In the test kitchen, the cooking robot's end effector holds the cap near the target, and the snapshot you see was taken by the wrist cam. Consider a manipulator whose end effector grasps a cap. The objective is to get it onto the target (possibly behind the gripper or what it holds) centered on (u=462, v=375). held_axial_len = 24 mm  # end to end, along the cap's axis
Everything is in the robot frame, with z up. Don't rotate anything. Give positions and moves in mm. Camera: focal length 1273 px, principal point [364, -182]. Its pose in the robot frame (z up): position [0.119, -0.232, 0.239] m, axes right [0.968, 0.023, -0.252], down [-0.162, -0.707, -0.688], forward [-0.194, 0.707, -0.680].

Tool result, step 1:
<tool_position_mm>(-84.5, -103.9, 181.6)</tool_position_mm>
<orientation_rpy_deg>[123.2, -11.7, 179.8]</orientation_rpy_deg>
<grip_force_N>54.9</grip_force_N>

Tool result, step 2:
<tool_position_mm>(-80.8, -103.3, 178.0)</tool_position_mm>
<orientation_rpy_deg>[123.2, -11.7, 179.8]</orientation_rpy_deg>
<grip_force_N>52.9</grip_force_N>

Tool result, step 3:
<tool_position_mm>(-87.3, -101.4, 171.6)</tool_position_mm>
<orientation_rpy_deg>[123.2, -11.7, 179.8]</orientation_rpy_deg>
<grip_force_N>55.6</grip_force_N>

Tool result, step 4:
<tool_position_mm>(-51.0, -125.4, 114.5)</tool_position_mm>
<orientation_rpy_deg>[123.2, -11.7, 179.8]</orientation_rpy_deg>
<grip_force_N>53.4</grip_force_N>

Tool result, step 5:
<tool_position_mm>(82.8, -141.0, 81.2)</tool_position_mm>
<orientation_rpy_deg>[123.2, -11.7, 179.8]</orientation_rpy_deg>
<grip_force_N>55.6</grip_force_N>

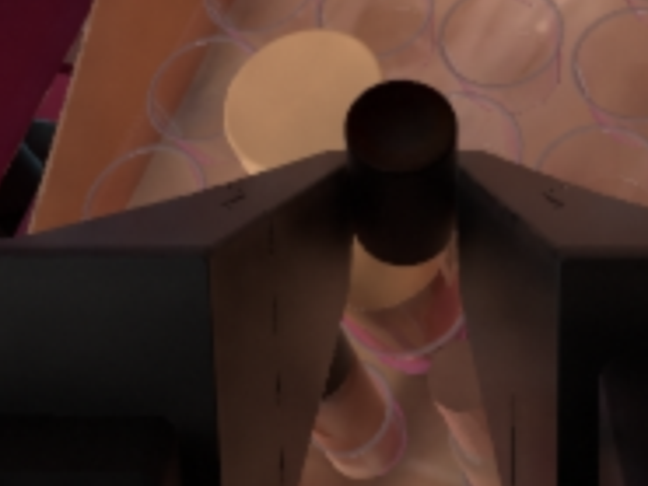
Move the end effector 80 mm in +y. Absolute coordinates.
(82.8, -61.0, 81.2)
